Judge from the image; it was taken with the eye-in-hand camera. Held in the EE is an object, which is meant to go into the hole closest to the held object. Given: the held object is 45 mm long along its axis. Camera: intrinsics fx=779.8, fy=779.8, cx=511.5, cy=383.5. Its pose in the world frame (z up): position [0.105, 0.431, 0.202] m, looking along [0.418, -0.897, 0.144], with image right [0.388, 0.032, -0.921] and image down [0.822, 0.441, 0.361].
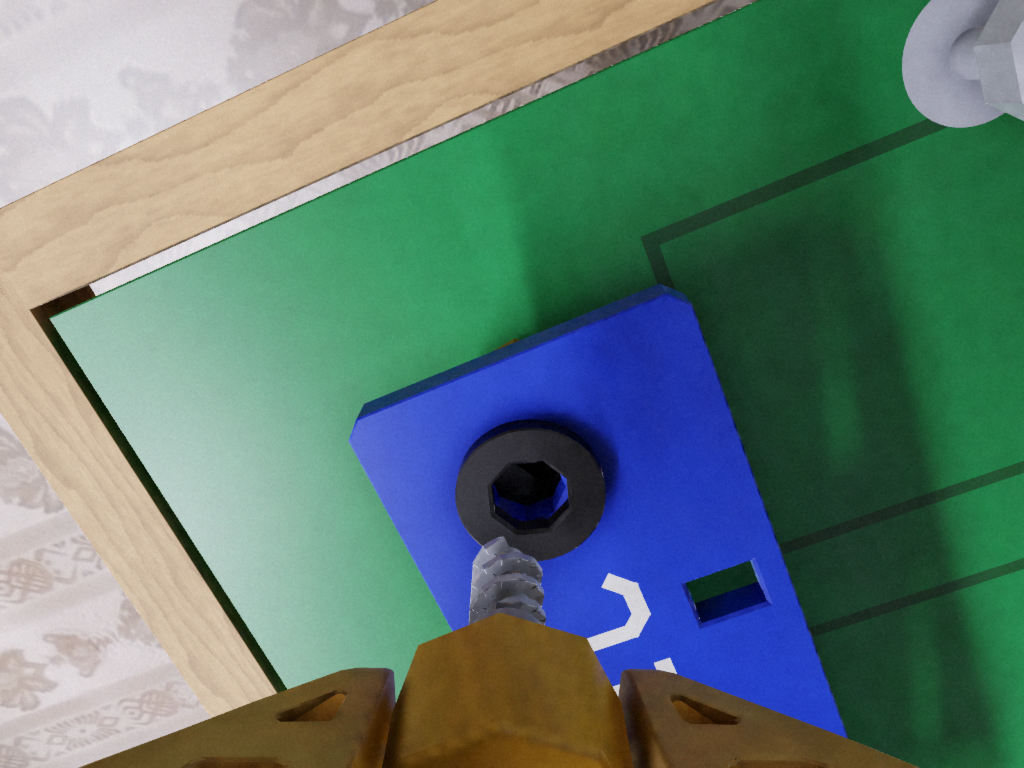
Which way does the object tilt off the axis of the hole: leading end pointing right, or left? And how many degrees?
left, 1°
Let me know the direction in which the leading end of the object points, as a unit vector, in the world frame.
[0.10, -1.00, 0.01]
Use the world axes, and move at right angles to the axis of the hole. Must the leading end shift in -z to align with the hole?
yes
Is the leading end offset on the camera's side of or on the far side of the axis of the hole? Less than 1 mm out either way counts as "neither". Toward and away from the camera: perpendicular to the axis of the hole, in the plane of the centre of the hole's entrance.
far side
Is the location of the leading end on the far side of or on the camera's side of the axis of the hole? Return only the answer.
far side
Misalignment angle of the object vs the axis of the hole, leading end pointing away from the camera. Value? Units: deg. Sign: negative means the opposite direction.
-1
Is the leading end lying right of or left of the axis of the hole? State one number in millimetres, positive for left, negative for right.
3.5
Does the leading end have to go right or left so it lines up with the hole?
right
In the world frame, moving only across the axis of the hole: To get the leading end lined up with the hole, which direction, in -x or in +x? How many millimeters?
-x, 3.2 mm
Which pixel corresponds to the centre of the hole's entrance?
(530, 497)
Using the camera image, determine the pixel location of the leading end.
(506, 563)
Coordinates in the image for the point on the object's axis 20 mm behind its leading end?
(506, 654)
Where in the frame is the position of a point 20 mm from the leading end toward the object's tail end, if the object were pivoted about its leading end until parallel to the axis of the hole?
(504, 653)
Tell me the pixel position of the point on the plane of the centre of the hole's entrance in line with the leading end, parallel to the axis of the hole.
(508, 525)
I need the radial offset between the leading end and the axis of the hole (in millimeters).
6.1 mm
